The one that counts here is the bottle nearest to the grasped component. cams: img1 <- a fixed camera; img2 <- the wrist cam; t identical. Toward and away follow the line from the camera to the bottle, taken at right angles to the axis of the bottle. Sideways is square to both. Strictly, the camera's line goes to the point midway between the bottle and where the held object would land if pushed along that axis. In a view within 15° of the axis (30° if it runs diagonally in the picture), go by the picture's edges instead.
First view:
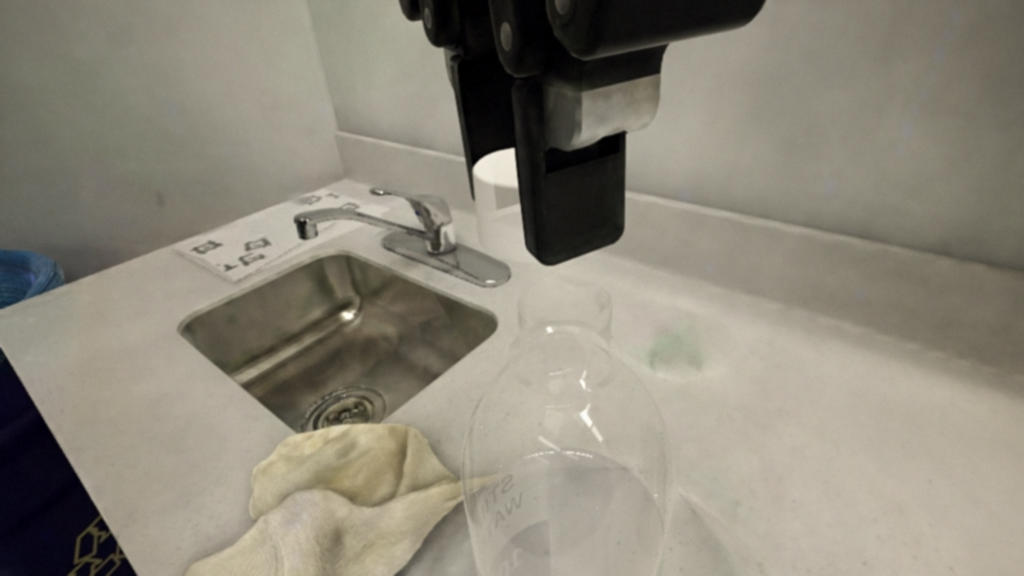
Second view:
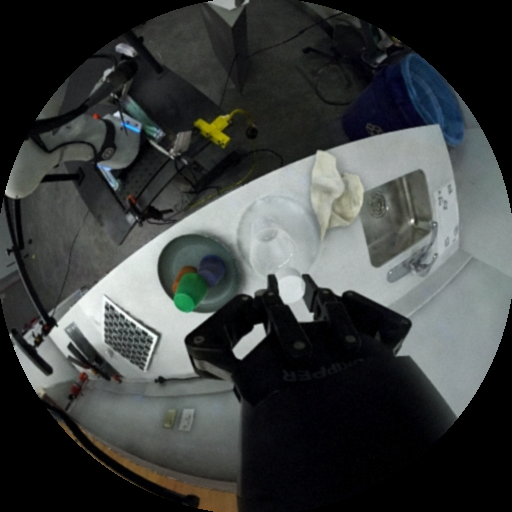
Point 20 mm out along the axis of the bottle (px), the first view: (564, 294)
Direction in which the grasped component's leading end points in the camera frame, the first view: [0.05, 0.85, 0.53]
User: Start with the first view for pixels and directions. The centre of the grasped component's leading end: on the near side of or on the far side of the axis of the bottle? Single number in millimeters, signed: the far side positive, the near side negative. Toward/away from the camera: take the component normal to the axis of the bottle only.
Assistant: -0.4
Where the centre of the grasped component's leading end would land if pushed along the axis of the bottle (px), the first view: (542, 353)
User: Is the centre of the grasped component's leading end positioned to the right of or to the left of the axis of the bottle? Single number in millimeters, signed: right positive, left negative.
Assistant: -6.4
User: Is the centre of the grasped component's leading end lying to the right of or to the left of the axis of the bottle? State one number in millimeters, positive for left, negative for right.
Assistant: 6.4
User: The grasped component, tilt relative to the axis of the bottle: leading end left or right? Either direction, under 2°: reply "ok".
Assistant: ok
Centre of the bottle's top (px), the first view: (564, 351)
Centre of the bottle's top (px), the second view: (279, 270)
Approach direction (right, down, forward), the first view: [0.06, 0.84, 0.53]
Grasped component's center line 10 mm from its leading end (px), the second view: (288, 286)
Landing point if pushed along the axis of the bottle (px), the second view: (281, 266)
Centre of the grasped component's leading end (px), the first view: (537, 233)
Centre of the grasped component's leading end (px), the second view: (287, 280)
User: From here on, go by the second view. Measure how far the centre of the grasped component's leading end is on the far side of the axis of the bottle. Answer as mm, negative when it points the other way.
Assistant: -4.5
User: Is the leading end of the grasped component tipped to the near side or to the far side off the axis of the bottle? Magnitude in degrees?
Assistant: 1° to the near side
